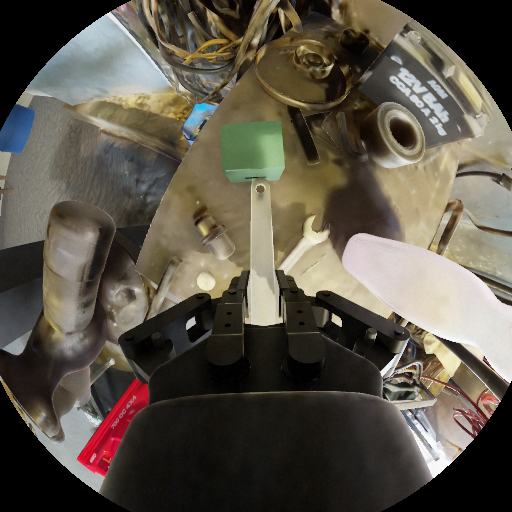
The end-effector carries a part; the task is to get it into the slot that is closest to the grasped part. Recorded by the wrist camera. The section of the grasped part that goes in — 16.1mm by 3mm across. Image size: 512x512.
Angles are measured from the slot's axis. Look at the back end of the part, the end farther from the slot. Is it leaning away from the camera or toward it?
Toward it
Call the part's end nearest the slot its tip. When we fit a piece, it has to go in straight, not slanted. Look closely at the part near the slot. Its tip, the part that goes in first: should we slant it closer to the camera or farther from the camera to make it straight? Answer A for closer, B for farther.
A
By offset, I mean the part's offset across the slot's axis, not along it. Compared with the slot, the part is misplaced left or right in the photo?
Right
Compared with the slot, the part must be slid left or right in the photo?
Left
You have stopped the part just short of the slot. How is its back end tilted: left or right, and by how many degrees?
Left, 1.5°
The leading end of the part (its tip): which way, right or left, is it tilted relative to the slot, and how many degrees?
Right, 1.5°
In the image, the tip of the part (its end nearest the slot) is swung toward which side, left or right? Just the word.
right
